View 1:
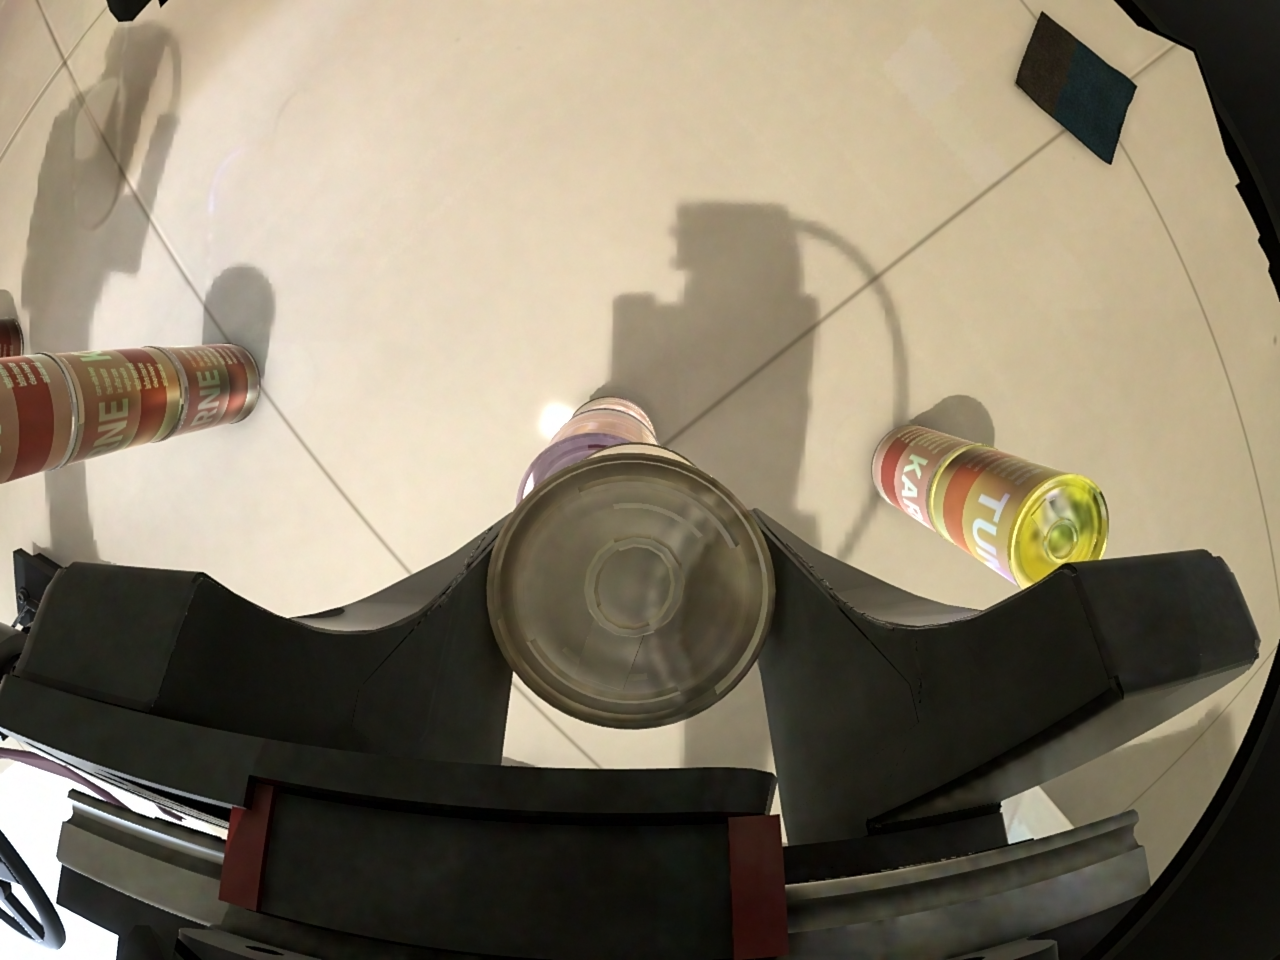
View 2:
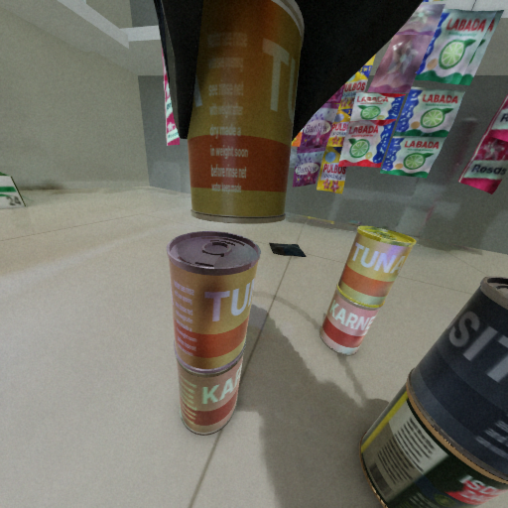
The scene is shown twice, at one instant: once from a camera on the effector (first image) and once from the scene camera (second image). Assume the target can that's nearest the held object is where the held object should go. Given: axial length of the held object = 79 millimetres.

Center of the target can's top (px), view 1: (595, 513)
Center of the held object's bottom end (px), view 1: (635, 530)
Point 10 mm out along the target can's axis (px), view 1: (593, 521)
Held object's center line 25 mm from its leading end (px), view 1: (634, 546)
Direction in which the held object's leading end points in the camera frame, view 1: [0.00, -0.09, 1.00]
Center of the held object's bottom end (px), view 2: (239, 215)
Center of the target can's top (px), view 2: (216, 245)
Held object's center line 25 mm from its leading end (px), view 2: (240, 168)
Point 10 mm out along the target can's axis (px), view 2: (216, 229)
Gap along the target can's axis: 17.9 mm
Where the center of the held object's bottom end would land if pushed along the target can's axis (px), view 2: (236, 243)
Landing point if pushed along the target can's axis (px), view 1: (634, 515)
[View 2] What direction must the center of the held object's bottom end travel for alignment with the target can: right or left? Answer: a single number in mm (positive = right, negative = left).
-12.2
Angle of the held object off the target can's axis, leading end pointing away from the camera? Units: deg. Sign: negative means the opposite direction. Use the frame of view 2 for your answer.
-6
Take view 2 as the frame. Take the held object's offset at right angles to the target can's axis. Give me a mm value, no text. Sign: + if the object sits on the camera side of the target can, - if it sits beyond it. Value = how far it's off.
-5.1
